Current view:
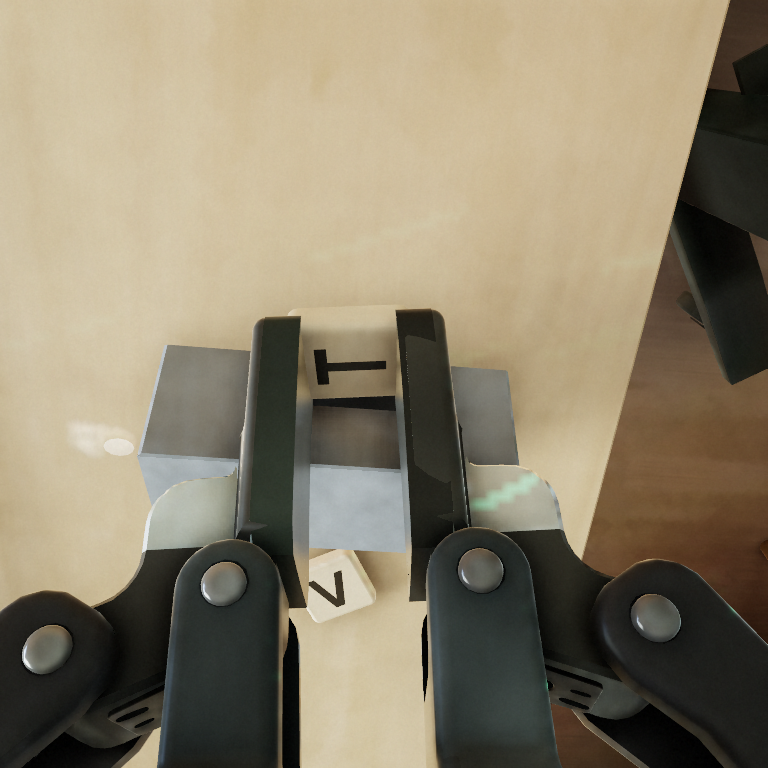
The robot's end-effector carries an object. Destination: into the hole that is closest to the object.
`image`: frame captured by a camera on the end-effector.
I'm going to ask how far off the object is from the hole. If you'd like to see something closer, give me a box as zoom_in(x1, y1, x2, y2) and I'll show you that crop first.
zoom_in(260, 260, 480, 480)
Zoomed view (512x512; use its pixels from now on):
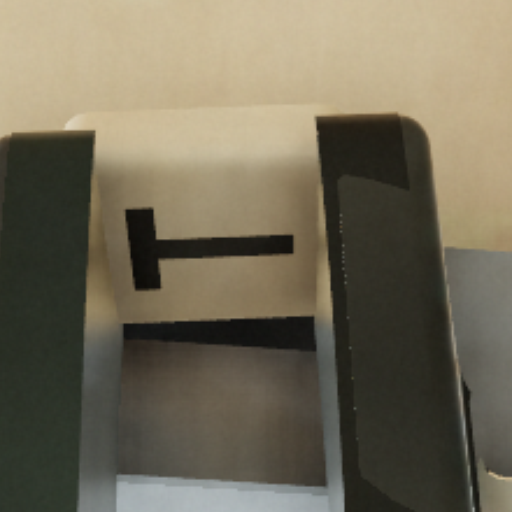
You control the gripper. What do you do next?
Tilt the object's rear end 6.6 degrees right, pivoting on its leading end. Turn it 3.2 degrees clockwise, as seen from its rear end. Shift the object 1.4 mm left and 4.5 mm away from the camera. Then slide it straight in.
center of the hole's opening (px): [196, 307]
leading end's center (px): [216, 302]
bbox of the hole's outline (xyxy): [53, 261, 334, 353]
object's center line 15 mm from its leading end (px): [208, 168]
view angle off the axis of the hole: 36.7 degrees
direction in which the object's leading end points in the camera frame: [0.00, 0.60, 0.80]
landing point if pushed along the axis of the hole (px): [209, 355]
